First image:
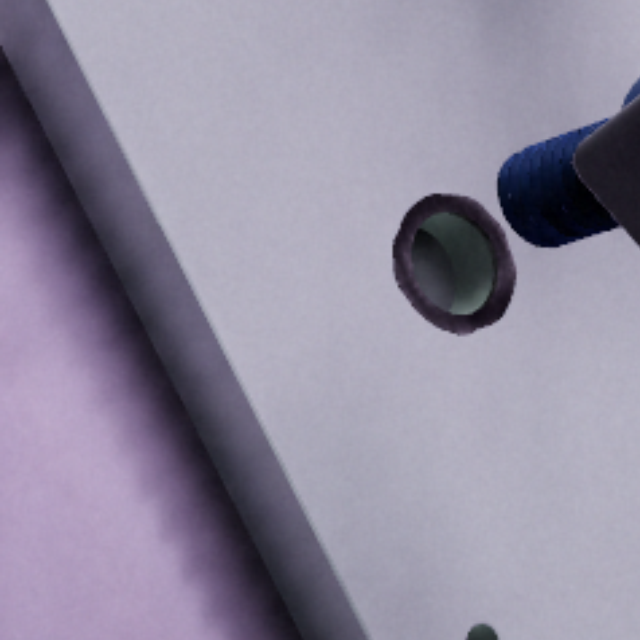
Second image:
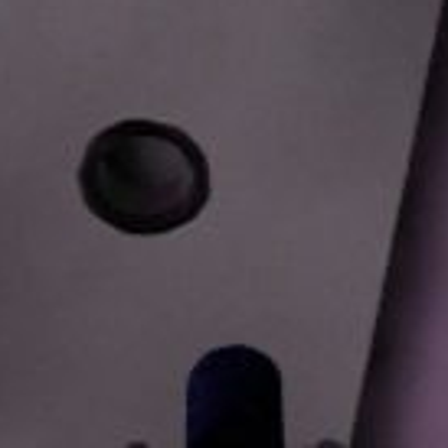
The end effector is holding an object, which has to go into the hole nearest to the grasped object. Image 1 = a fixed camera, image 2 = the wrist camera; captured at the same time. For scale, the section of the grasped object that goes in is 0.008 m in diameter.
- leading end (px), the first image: (538, 198)
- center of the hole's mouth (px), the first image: (455, 263)
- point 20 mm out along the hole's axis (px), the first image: (601, 216)
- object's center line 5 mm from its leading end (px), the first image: (579, 184)
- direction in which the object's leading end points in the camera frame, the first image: [-0.74, 0.15, 0.65]
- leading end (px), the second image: (234, 382)
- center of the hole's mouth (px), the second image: (144, 178)
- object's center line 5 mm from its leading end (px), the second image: (234, 419)
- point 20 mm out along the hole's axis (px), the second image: (137, 296)
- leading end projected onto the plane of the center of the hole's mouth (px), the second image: (230, 228)
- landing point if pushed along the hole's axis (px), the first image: (358, 259)
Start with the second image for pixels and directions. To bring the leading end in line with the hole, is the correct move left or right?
left
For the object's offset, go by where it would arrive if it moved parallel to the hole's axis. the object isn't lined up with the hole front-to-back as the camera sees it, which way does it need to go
forward, toward the camera
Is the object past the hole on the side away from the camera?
Yes
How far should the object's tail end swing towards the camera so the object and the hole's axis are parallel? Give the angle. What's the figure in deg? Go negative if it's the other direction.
0
